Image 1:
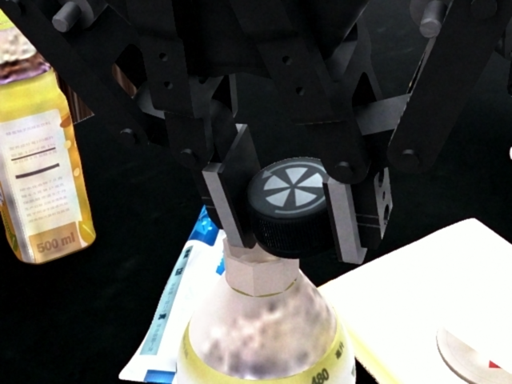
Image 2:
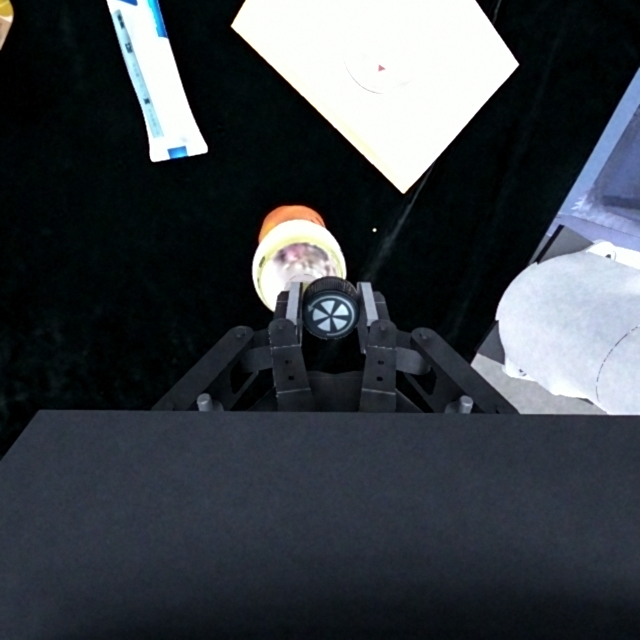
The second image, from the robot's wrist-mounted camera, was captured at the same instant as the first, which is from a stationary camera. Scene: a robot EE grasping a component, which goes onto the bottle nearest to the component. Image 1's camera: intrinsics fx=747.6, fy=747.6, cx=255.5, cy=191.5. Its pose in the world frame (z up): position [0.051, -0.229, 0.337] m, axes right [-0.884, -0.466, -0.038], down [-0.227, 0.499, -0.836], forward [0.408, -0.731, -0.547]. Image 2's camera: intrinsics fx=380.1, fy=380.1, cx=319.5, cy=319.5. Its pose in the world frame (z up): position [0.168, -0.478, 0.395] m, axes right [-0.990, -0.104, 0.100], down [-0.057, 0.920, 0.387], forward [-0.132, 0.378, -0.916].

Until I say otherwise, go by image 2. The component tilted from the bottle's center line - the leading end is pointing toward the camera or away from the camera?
Toward
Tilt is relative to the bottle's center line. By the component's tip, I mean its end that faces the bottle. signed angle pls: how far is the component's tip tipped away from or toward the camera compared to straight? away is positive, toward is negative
-8°
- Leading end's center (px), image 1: [301, 224]
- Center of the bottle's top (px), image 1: [260, 242]
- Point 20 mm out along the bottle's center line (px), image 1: [258, 192]
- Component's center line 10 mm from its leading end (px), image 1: [296, 201]
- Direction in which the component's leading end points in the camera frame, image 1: [0.20, 0.75, 0.63]
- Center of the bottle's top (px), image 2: [304, 300]
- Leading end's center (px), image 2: [330, 301]
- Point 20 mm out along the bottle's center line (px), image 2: [307, 313]
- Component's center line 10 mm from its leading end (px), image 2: [330, 310]
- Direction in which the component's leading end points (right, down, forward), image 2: [0.01, -0.54, 0.84]
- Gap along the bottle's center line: 9.1 mm
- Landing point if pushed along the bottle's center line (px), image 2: [328, 295]
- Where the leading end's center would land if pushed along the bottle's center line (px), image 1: [301, 246]
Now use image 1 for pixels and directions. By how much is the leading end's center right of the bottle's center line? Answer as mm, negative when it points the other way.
13.7
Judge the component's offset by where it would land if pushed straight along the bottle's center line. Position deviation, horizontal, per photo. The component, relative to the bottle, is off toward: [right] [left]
Right
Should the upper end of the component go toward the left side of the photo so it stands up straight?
No
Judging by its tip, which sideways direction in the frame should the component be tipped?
Left
